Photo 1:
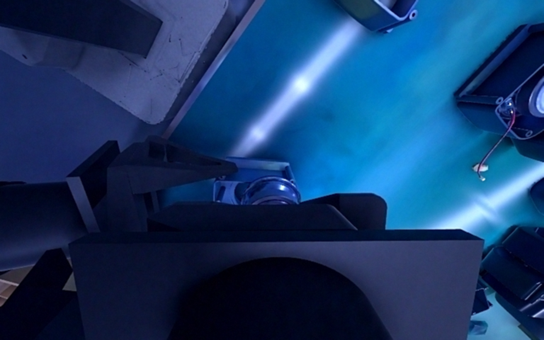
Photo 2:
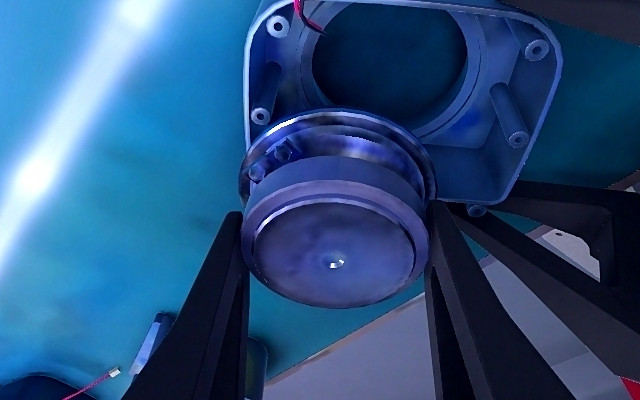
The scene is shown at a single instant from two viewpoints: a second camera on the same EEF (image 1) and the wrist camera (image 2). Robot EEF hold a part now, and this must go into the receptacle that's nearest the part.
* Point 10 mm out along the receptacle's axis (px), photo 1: (254, 215)

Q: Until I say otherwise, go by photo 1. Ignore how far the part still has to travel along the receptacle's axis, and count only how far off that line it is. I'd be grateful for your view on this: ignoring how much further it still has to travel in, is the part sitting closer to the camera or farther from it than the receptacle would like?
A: closer

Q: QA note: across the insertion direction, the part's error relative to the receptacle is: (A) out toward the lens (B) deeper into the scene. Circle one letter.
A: A
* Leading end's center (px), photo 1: (270, 201)
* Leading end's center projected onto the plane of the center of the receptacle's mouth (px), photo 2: (338, 161)
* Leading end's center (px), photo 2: (337, 187)
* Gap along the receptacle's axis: 12 mm
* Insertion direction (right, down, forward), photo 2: [0.06, -0.68, 0.73]
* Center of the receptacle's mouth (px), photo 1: (255, 208)
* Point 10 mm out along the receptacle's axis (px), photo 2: (395, 134)

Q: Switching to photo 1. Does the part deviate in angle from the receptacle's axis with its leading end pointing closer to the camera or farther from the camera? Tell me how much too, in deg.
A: 0 deg

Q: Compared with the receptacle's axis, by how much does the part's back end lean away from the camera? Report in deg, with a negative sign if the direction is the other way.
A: 0
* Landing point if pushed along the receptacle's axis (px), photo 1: (270, 194)
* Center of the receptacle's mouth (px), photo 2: (393, 112)
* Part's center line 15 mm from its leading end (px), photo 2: (334, 227)
